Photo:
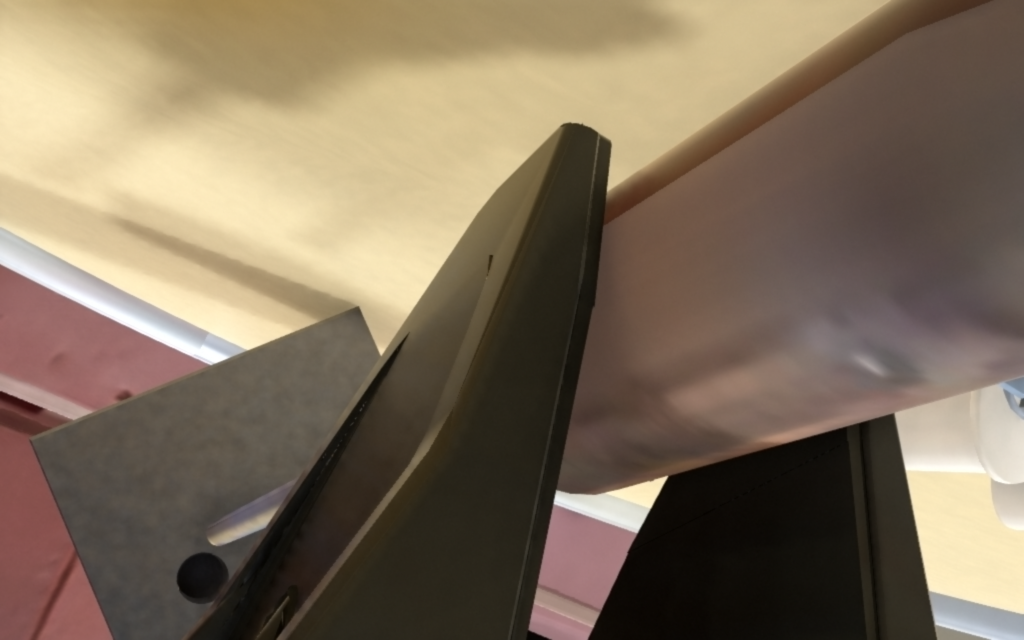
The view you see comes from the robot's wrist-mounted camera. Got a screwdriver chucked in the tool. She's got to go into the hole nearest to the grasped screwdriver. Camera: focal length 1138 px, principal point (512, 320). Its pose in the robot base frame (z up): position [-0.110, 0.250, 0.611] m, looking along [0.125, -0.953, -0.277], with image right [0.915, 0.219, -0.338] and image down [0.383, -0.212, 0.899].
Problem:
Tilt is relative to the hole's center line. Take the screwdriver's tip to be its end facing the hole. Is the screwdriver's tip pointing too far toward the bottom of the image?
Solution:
Yes
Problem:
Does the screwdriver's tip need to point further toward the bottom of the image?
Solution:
No
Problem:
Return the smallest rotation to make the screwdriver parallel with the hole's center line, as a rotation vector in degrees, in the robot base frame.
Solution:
[11, -1, 9]
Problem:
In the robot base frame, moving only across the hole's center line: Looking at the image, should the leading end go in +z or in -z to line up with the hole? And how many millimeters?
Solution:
+z, 7.6 mm
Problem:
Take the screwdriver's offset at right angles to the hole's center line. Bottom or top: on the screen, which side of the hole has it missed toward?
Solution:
top
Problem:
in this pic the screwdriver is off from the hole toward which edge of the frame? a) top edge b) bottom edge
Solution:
a
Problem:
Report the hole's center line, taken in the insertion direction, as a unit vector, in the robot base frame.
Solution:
[-0.07, -1.00, 0.00]
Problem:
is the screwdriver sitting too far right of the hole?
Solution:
yes
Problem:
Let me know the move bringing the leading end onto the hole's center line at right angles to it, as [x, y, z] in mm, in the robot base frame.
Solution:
[1.1, -0.1, 7.6]
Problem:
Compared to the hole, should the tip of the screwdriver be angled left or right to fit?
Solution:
Right.
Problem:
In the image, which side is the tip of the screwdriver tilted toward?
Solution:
Left
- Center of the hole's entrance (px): (202, 578)
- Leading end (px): (218, 533)
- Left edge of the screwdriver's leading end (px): (206, 532)
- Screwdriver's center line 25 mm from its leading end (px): (265, 511)
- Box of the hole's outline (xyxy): [176, 552, 228, 604]
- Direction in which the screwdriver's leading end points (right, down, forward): [-0.48, 0.28, 0.83]
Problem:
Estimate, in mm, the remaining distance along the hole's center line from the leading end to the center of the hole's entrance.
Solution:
Can't tell exactly from nearly end-on: probably 0 to 21 mm. A side view would settle it.
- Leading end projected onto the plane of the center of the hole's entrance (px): (215, 533)
